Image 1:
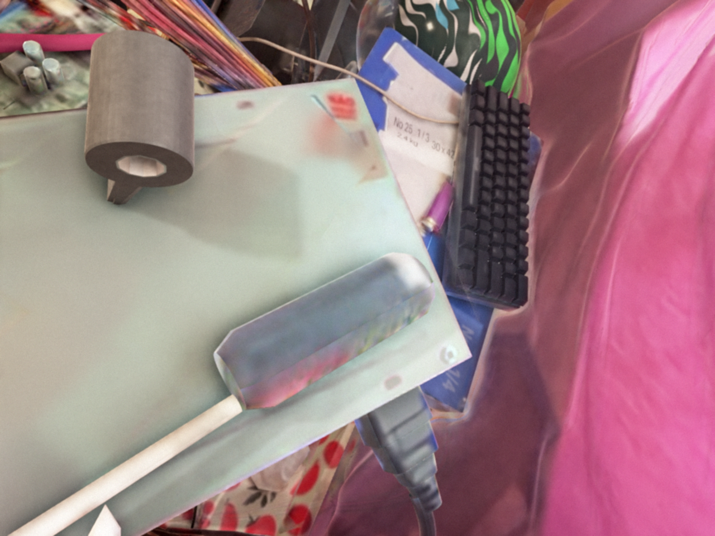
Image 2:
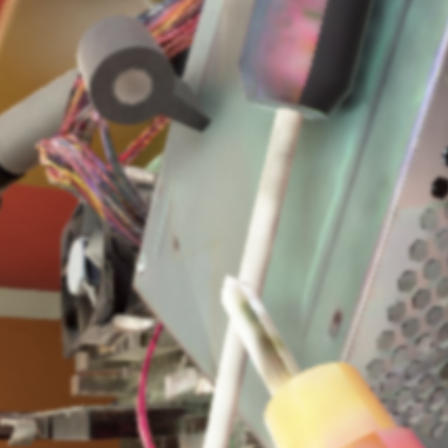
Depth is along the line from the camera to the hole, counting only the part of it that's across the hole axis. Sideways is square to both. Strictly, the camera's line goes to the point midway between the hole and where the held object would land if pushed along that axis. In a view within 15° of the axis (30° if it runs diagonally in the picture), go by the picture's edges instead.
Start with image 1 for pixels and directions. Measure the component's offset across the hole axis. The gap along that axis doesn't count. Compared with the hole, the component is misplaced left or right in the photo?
Left
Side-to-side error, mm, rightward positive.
-4 mm
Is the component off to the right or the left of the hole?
It's off to the left.
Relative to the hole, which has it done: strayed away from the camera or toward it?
away
